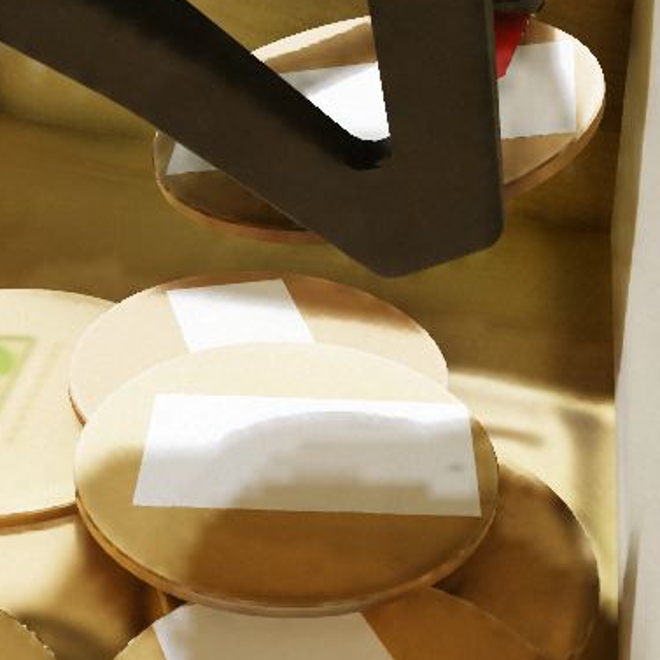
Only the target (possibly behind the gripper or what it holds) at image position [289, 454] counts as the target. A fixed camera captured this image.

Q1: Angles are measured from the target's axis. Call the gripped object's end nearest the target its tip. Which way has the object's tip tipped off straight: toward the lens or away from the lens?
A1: Away from the lens, by 4°.

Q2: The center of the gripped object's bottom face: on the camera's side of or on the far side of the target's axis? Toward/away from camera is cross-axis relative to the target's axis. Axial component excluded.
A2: far side

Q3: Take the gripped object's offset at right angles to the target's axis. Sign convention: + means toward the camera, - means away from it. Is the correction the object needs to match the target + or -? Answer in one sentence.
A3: The correction is +.

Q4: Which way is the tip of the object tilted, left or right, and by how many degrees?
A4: Right, 14 degrees

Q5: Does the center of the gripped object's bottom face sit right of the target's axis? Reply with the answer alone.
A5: yes

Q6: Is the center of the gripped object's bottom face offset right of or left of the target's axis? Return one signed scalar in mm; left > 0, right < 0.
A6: -8.3
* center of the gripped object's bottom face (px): (376, 119)
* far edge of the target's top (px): (301, 338)
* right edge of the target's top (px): (502, 467)
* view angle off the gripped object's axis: 64°
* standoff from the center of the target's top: 41.1 mm
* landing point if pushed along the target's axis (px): (354, 390)
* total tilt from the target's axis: 14°
